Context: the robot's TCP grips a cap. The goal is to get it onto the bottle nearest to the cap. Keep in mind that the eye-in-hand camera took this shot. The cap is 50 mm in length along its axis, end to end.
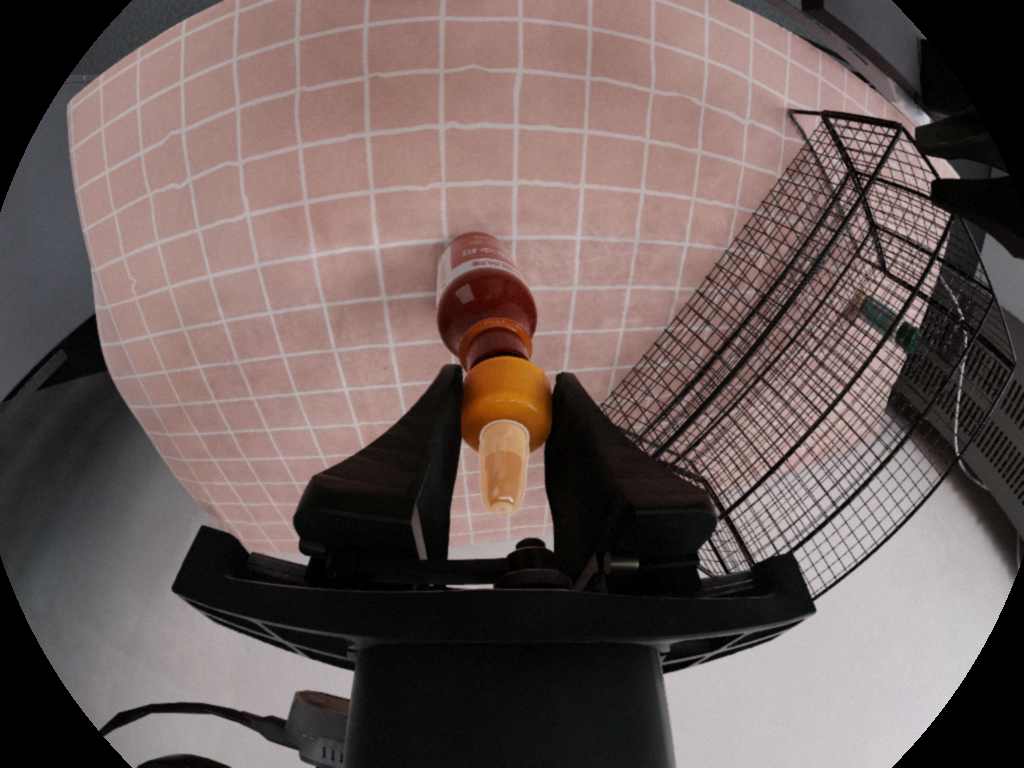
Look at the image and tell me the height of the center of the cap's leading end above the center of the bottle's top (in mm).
11.2 mm
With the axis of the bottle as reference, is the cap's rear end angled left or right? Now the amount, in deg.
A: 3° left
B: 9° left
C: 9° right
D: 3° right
B
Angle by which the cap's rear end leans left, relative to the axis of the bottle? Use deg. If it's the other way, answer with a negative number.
9
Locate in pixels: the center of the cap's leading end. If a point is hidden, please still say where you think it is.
(506, 392)
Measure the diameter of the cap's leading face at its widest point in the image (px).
90 px
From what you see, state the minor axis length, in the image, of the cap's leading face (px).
69 px
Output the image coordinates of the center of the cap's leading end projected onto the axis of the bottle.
(505, 393)
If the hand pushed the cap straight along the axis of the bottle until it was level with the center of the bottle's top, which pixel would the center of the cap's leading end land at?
(501, 375)
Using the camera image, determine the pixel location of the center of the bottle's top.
(500, 375)
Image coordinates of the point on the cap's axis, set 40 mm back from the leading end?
(505, 484)
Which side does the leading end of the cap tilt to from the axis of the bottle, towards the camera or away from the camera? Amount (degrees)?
Towards, 1°
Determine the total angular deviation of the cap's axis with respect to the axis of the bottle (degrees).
9°
